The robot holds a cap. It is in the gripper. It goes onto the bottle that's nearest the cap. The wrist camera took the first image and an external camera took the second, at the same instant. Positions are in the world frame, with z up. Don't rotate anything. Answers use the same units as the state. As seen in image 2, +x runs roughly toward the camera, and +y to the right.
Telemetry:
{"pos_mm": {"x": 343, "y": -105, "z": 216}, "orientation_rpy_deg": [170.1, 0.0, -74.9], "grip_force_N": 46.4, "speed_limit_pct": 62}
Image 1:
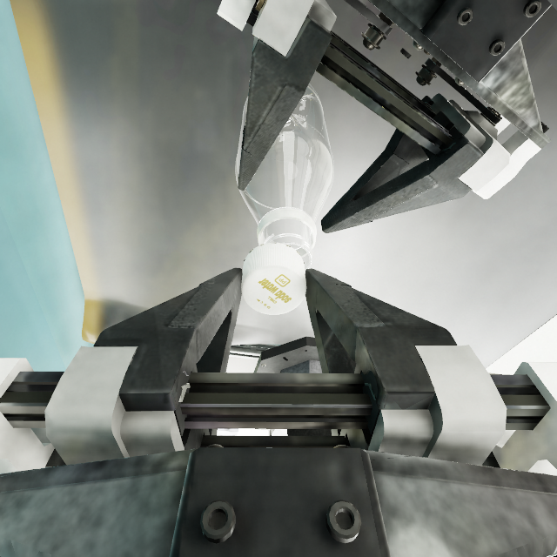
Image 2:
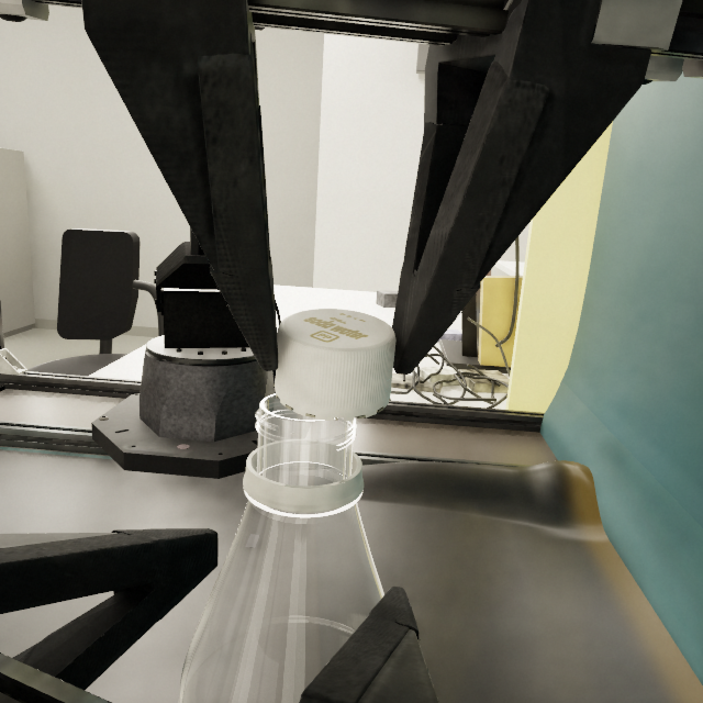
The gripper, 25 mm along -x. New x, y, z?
{"x": 318, "y": -105, "z": 216}
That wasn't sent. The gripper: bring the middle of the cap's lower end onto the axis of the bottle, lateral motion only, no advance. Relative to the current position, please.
{"x": 5, "y": -6, "z": 0}
